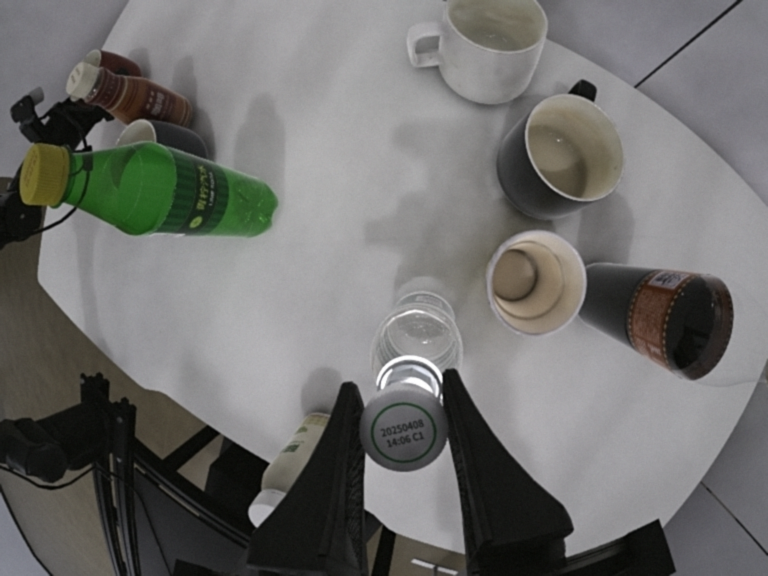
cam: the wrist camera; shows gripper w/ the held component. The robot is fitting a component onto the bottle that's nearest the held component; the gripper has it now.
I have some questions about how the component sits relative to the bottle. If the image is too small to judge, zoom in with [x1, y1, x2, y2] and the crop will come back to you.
[330, 330, 480, 480]
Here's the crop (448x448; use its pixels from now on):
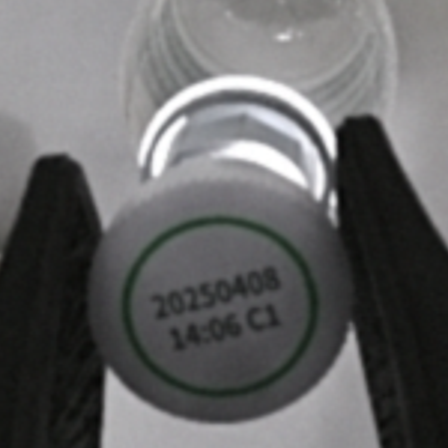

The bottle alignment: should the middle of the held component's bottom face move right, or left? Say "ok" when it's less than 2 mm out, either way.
ok

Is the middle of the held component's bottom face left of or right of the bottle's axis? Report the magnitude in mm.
0 mm

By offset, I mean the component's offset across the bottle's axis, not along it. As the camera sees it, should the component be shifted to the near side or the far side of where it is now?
the far side

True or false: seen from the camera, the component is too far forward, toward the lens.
True

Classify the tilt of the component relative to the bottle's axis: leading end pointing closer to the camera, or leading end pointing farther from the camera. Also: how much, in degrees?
13° farther

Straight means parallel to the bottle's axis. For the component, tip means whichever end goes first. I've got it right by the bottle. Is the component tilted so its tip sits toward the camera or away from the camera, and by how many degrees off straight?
Tip away from the camera, 13°
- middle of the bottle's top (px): (230, 217)
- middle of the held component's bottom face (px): (222, 274)
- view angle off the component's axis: 17°
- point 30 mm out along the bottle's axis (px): (209, 321)
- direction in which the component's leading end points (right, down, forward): [0.08, 0.11, 0.99]
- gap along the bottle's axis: 24 mm
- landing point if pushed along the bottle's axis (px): (236, 198)
